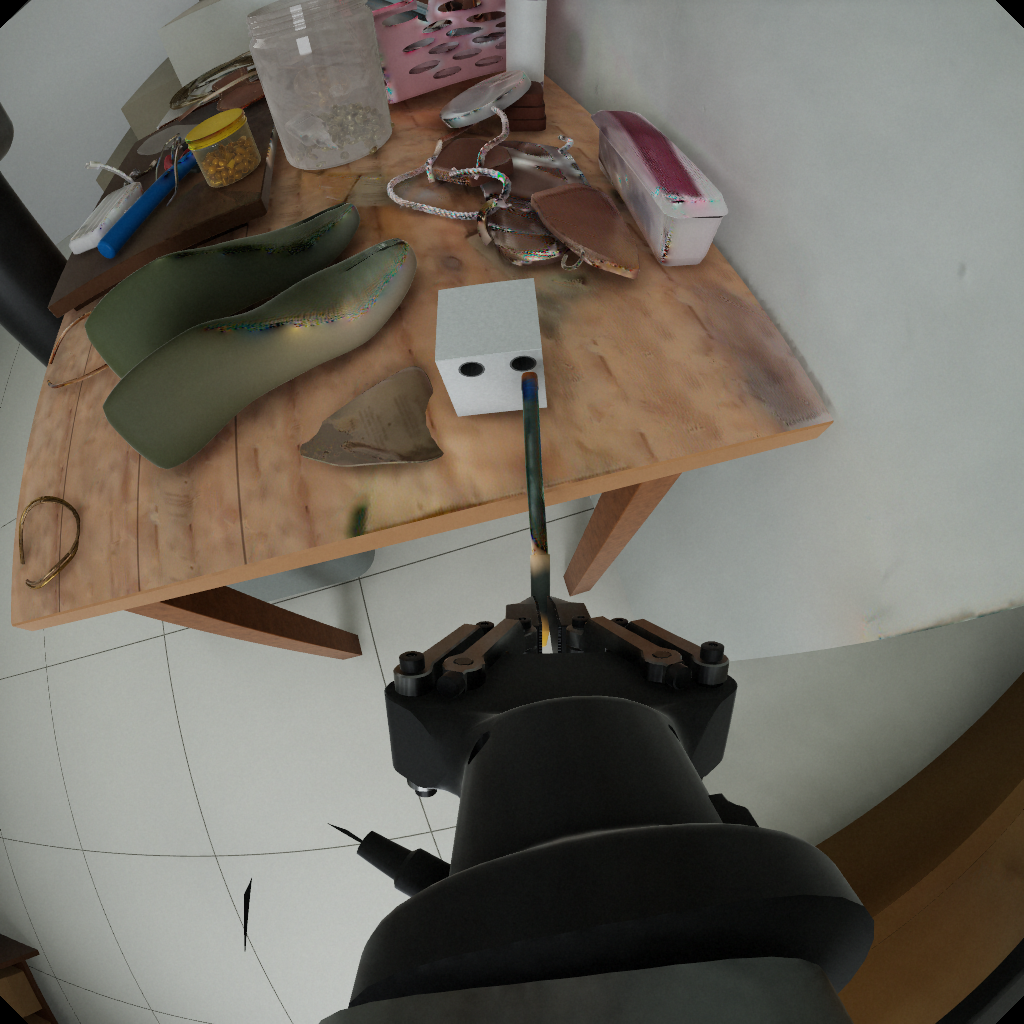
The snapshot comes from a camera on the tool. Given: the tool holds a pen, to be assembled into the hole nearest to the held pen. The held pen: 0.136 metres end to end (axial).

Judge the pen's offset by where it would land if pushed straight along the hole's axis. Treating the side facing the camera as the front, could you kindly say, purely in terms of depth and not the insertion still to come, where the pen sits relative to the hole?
In front of it
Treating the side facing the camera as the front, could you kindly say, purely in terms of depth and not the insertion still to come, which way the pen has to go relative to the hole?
Toward the back
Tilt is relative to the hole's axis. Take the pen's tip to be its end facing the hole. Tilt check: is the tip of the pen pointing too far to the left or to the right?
right
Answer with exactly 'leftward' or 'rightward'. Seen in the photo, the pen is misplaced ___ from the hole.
rightward
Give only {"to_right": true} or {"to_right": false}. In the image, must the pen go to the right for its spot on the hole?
{"to_right": false}
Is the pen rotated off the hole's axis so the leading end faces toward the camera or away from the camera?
Toward
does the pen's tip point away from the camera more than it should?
no
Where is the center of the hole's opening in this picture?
[523, 363]
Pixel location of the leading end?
[529, 373]
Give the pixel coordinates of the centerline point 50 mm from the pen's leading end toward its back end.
[534, 469]
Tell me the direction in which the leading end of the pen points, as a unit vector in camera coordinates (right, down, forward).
[-0.04, -1.00, 0.08]
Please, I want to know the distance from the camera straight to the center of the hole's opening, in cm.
25.5 cm
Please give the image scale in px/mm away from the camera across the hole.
1.2
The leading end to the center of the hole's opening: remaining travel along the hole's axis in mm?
7.6 mm
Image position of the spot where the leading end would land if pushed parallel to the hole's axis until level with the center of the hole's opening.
[528, 361]
